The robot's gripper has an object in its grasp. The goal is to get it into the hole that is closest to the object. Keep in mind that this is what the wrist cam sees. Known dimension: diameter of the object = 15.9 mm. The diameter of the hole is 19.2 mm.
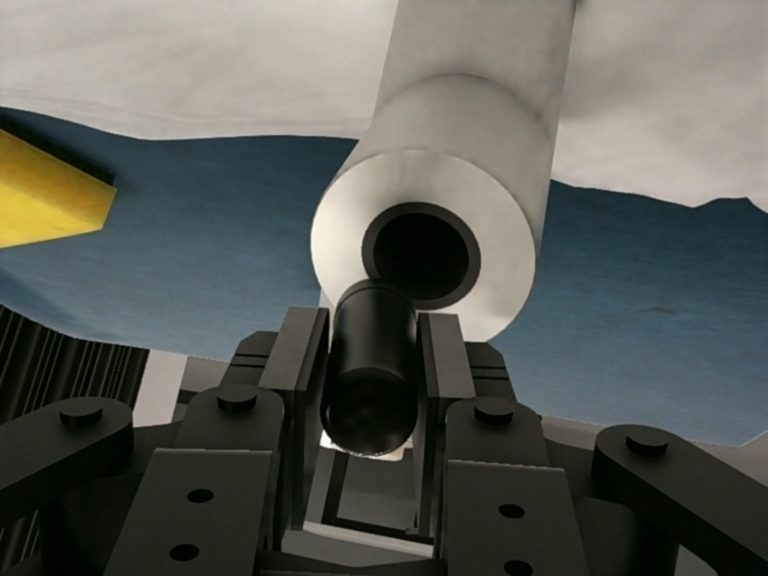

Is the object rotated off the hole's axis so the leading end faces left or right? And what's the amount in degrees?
7 deg left
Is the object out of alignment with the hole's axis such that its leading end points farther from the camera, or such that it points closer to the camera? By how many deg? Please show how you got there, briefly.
Leading end at [375, 316]
30 mm back along its center line: [371, 377]
If it were straight, that would be at [337, 406]
The difference has a component of 35.0 px closer to the camera
At about 4.77 px/mm, that's 35.0 / 4.77 = 7.3 mm
Its tail end leans asin(7.3 / 30) = 14° that way, so its leading end points farther from the camera
Final answer: 14 deg farther
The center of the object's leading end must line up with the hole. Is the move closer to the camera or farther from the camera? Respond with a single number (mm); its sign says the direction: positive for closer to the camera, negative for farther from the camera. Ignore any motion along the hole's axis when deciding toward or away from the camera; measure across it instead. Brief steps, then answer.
Leading end at [375, 316], hole at [420, 257]
Gap along the axis ≈ 8.4 mm
Pushed straight in, it lands at [384, 295]
Its miss has a component of 48.4 px farther from the camera
Scale that way ≈ 4.31 px/mm
Offset = 48.4 / 4.31 = 11.2 mm
Final answer: 11.2
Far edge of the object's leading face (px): [362, 351]
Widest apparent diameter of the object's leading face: 81 px
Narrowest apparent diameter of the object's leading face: 76 px
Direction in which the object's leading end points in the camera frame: [0.02, -0.31, 0.95]
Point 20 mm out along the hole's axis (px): [400, 307]
